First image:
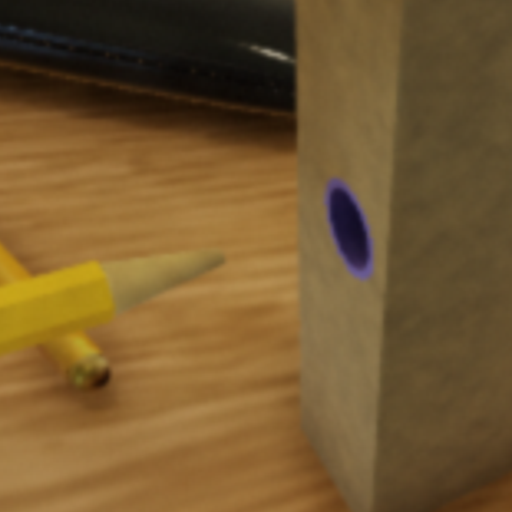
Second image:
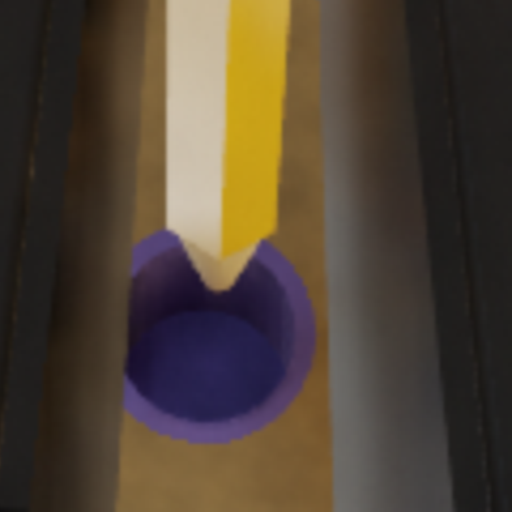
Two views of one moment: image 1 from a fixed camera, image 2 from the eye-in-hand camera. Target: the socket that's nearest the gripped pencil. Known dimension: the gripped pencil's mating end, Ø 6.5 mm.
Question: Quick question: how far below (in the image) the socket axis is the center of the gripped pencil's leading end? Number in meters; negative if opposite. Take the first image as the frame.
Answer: -0.002

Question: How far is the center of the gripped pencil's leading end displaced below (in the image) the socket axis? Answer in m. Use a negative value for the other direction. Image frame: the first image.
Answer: -0.002

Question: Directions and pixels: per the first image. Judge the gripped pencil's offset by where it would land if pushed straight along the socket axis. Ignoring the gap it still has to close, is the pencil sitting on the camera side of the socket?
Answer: Yes

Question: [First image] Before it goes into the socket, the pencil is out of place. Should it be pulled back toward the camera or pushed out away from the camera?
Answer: Pushed out
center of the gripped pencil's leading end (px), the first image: x=222, y=255
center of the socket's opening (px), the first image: x=348, y=229
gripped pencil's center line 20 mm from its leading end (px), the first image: x=57, y=304
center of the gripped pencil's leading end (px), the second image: x=218, y=274
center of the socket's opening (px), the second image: x=205, y=330
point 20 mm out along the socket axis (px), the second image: x=207, y=227
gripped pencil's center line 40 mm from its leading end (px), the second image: x=226, y=53
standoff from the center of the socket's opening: 0.018 m
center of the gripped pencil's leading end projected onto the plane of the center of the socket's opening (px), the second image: x=216, y=366
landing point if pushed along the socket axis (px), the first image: x=349, y=216
